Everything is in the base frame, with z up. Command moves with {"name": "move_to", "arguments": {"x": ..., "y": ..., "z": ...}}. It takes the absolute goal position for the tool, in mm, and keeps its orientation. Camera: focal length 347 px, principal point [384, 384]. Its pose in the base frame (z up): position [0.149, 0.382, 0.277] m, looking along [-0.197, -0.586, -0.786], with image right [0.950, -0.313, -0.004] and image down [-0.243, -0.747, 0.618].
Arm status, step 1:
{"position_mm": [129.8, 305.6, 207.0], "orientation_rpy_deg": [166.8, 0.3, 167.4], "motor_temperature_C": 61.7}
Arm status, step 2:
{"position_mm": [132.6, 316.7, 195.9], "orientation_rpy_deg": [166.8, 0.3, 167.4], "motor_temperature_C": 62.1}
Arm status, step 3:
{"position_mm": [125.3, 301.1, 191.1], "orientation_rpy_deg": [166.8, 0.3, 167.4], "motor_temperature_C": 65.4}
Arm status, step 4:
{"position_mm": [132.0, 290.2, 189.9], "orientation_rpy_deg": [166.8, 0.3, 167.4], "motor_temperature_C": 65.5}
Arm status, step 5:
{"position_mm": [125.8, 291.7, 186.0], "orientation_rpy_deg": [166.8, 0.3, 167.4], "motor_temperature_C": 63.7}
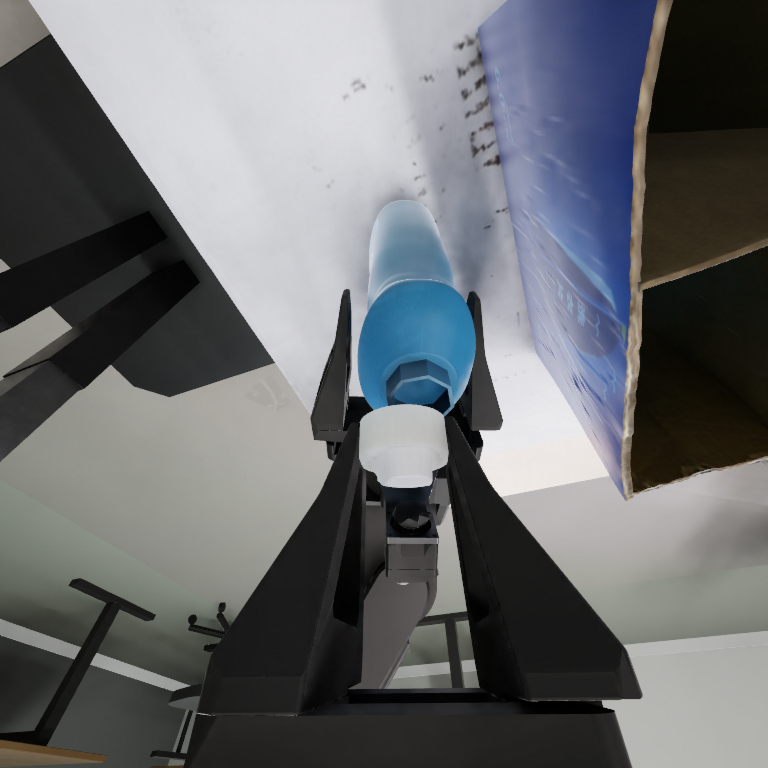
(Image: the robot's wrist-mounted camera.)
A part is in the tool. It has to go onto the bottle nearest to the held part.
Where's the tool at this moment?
[125.8, 291.7, 186.0]
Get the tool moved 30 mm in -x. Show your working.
Now at [125.8, 291.7, 186.0]
Move by [-30.0, 0.0, 0.0]
x: 125.8 - 30.0 = 95.8
y: 291.7 + 0.0 = 291.7
z: 186.0 + 0.0 = 186.0
Final answer: {"name": "move_to", "arguments": {"x": 95.8, "y": 291.7, "z": 186.0}}
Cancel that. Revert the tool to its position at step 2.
{"name": "move_to", "arguments": {"x": 132.6, "y": 316.7, "z": 195.9}}
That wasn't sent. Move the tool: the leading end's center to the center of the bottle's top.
{"name": "move_to", "arguments": {"x": 133.6, "y": 292.3, "z": 177.2}}
